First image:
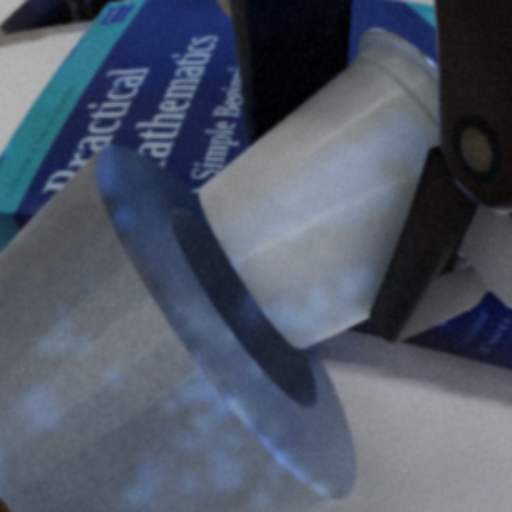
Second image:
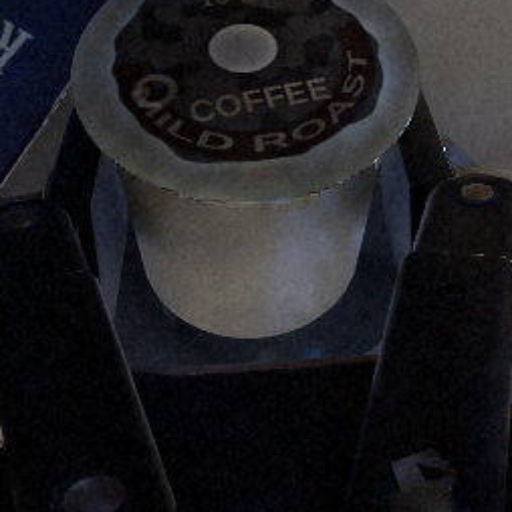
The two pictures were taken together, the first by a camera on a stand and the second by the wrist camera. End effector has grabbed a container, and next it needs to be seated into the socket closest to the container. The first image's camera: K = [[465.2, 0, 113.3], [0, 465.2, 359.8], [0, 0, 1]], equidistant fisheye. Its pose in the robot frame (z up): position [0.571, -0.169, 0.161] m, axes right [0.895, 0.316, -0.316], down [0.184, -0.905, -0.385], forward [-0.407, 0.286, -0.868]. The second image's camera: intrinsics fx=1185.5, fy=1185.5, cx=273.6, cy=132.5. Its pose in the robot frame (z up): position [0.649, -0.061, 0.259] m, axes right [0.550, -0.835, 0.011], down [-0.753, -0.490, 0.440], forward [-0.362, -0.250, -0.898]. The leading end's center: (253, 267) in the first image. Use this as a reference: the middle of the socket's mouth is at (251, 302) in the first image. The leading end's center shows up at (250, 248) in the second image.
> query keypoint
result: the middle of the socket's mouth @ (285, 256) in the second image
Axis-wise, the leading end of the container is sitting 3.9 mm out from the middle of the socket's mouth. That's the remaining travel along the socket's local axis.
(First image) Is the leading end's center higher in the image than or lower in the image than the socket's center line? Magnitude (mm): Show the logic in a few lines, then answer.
Leading end at (253, 267), socket at (251, 302)
Gap along the axis ≈ 3.9 mm
Pushed straight in, it lands at (237, 279)
Its miss has a component of 27.3 px toward the top of the picture
Scale that way ≈ 5.09 px/mm
Offset = 27.3 / 5.09 = 5.4 mm
Final answer: higher, 5.4 mm
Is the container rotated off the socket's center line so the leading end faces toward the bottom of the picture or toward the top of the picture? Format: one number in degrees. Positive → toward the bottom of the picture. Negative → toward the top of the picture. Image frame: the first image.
-4
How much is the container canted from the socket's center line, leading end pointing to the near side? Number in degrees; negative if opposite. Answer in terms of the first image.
0
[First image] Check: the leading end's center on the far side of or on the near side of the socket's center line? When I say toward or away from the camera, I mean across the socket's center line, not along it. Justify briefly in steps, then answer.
The first image: leading end at (253, 267), socket at (251, 302)
The second image: leading end at (250, 248), socket at (285, 256)
Let g be the gap along the axis, d the offset away from the first image's camera, and s the offset downward in the first image
s ≈ -5.4 mm
In the first image it looks 4.4 mm out along the axis: 0.98 g + 0.21 d + 0.01 s = 4.4
In the second image it looks 2.0 mm out along the axis: 0.55 g + 0.73 d + 0.4 s = 2.0
Solving: g = 4.0 mm, d = 2.7 mm
Final answer: far side
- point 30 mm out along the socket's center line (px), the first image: (376, 211)
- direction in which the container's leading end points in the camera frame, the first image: [-0.73, 0.47, 0.50]
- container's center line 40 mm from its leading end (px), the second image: (246, 89)
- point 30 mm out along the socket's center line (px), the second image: (276, 151)
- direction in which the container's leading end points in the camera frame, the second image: [0.00, 0.66, 0.75]
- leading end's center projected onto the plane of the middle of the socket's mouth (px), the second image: (251, 260)
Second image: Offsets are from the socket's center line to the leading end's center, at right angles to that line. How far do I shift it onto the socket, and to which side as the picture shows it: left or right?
6.0 mm to the right
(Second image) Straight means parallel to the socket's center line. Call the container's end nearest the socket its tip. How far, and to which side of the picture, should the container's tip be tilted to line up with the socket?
4° to the right
